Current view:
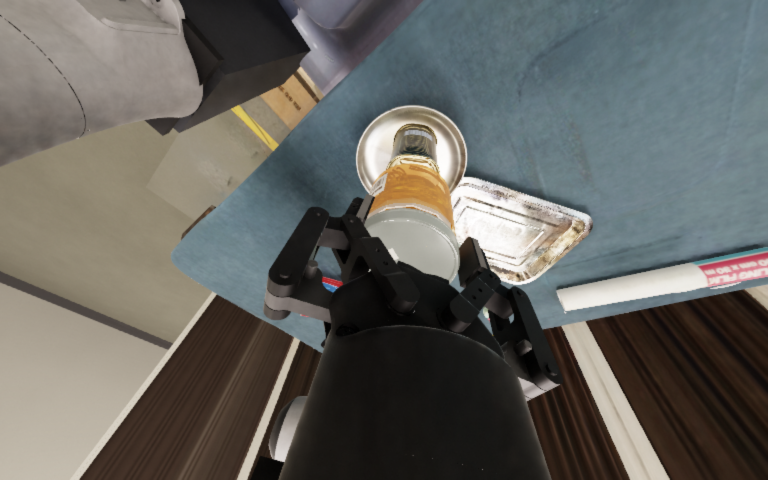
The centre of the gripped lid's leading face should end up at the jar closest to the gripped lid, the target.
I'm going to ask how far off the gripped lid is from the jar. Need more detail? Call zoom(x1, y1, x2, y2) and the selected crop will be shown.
zoom(310, 180, 500, 370)
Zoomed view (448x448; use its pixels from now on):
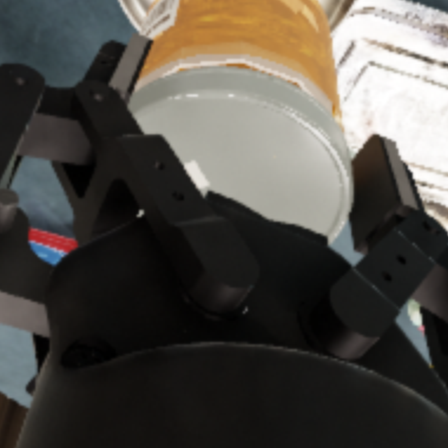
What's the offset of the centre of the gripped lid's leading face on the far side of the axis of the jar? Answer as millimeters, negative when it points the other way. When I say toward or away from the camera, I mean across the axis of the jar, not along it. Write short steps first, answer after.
Leading end at [222, 172], jar at [225, 148]
Gap along the axis ≈ 11.8 mm
Pushed straight on, it lands at [224, 149]
Its miss has a component of 0.2 px away from the camera
Scale that way ≈ 2.04 px/mm
Offset = 0.2 / 2.04 = 0.1 mm
Final answer: 0.1
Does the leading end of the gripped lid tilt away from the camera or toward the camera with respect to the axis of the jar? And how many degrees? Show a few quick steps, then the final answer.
If it were straight, the gripped lid would be seen about 45° from end-on
It's seen about 42° from end-on
Its rear end leans 45 - 42 = 3° toward the camera, so its leading end points away from the camera
Final answer: Away, 3°
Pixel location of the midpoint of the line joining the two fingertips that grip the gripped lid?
[253, 103]
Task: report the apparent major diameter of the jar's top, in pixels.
215 px
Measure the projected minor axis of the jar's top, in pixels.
157 px
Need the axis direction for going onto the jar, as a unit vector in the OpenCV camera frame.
[0.12, -0.67, 0.73]
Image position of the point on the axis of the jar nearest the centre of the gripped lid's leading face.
[223, 172]
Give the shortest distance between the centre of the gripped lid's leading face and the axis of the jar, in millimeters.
0.4 mm
